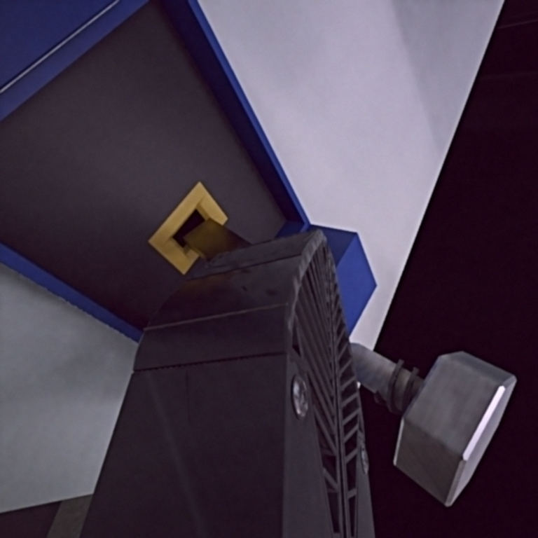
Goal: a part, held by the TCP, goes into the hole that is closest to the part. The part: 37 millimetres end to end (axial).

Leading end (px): [199, 232]
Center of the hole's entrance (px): [191, 229]
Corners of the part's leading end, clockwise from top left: [182, 237], [209, 217], [215, 227], [188, 247]
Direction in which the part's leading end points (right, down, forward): [-0.62, -0.40, 0.68]
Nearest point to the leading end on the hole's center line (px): [194, 229]
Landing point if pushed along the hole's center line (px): [196, 231]
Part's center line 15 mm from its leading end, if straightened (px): [228, 240]
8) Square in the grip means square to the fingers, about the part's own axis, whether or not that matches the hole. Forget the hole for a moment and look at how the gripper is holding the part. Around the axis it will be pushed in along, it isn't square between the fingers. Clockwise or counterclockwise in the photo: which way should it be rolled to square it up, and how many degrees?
counterclockwise, 8 degrees
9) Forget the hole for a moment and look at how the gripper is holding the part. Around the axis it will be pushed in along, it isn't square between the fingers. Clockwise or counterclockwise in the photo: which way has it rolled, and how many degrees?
clockwise, 8 degrees
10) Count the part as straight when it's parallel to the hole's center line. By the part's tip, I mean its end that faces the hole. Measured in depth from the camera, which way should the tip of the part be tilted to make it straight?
Toward the camera
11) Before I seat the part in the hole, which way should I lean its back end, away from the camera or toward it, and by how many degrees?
Away from the camera, by 4 degrees.
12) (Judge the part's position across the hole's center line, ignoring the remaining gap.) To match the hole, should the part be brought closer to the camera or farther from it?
Closer
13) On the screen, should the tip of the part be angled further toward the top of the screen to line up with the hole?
No
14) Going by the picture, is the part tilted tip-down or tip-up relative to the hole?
tip-up
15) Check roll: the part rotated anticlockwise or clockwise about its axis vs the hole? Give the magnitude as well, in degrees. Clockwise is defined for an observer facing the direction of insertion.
Clockwise, 9°
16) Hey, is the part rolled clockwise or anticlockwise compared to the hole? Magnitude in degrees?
Clockwise, 9°
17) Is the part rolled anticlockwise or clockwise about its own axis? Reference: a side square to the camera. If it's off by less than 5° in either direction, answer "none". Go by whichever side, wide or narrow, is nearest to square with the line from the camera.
Clockwise
